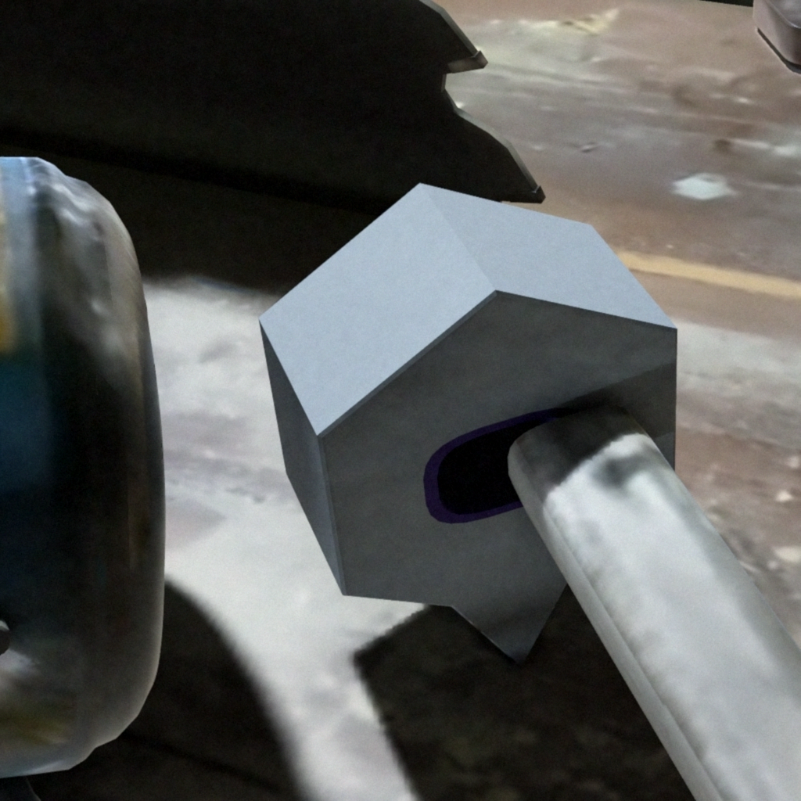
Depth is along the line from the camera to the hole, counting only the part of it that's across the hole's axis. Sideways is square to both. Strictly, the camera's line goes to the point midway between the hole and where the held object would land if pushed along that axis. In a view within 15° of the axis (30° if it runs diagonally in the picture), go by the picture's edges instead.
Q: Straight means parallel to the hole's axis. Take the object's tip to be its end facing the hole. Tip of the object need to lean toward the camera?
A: No

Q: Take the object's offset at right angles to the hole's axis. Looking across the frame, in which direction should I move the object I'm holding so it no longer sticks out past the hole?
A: To the left.

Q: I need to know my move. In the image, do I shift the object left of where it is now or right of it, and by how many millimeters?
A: Left of it, 11.7 mm

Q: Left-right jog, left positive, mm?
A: 11.7 mm
